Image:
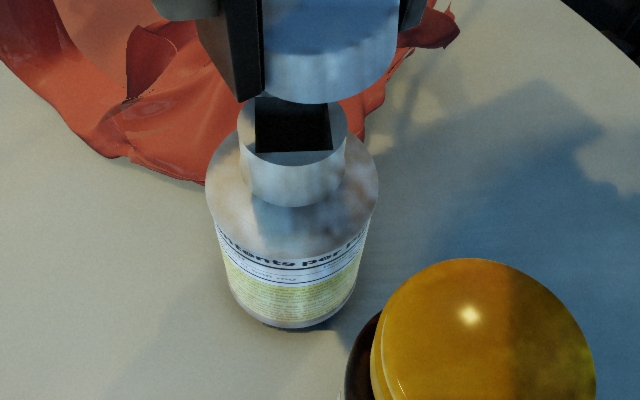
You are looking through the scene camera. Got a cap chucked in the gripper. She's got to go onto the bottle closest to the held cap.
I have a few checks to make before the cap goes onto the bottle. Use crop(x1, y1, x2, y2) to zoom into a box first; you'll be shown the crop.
crop(100, 0, 410, 310)
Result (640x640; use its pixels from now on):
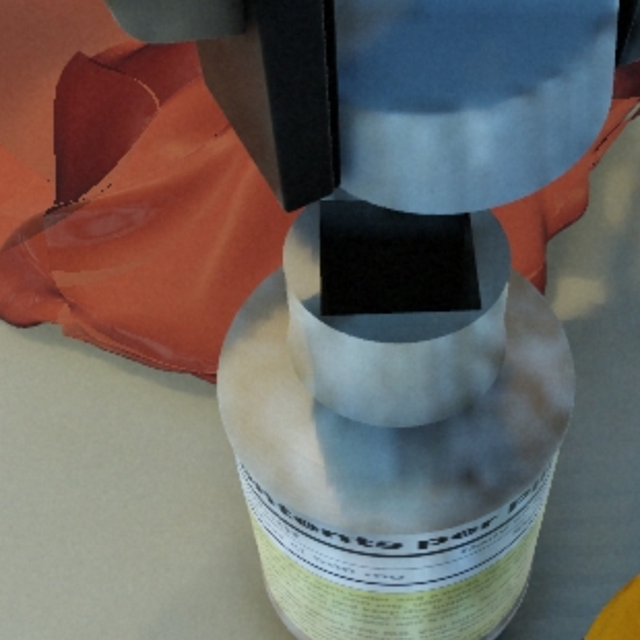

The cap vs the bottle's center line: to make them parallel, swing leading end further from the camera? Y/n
No

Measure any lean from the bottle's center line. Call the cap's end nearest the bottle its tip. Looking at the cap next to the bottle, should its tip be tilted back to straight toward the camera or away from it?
Its tip should be tilted back toward the camera.

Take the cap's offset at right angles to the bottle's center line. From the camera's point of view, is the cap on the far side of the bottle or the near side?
The far side

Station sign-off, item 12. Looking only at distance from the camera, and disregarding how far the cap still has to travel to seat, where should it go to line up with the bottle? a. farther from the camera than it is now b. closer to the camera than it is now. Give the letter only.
b

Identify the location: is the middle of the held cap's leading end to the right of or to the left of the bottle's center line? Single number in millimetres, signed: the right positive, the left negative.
6.2

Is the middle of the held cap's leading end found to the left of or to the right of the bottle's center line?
Right

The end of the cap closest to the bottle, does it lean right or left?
It leans right.

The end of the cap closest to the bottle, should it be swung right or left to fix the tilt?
It should be swung left.

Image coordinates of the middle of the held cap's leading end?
(450, 87)

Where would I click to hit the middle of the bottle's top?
(397, 253)

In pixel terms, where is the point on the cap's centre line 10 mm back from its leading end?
(442, 21)

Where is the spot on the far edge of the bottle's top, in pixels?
(401, 173)

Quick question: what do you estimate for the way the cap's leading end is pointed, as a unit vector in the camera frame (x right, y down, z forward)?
[0.09, 0.47, 0.88]

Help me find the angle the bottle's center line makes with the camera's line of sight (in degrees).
42.8 degrees

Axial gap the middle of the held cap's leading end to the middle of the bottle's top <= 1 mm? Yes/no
No

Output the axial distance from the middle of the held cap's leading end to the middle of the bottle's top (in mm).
21.7 mm

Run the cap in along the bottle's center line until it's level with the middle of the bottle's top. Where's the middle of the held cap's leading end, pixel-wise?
(444, 214)

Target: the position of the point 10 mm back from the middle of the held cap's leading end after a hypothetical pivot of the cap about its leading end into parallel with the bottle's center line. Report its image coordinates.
(454, 15)
